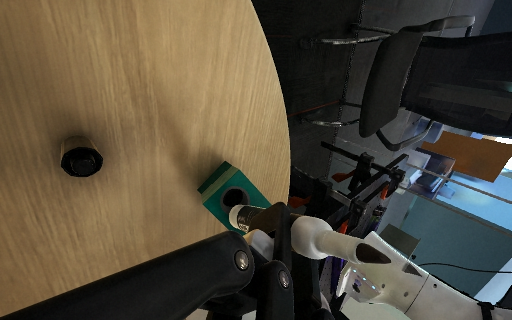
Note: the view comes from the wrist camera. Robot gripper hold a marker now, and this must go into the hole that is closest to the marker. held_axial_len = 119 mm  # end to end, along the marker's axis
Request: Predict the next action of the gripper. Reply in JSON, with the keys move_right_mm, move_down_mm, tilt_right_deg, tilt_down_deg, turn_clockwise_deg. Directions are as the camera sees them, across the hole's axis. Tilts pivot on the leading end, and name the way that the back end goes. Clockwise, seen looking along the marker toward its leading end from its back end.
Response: {"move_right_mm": -2.3, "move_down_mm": -11.2, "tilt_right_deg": -10, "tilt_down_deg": 11, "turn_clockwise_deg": 0}
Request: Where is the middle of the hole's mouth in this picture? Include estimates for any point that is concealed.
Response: x=235, y=200
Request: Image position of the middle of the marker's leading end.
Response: x=239, y=216
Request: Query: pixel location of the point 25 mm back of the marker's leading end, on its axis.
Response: x=253, y=220
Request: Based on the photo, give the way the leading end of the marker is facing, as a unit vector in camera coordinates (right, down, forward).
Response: [-0.43, 0.12, 0.89]
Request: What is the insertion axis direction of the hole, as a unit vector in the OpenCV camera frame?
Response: [-0.27, -0.06, 0.96]
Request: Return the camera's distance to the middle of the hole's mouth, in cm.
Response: 17.8 cm
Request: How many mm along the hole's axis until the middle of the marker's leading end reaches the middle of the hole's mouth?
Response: Hard to tell from this far: probably 0 to 7 mm. A closer look would settle it.
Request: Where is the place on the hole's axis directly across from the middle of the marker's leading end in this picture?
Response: x=237, y=202
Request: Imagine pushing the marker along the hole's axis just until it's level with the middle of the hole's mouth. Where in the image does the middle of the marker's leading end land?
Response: x=238, y=214
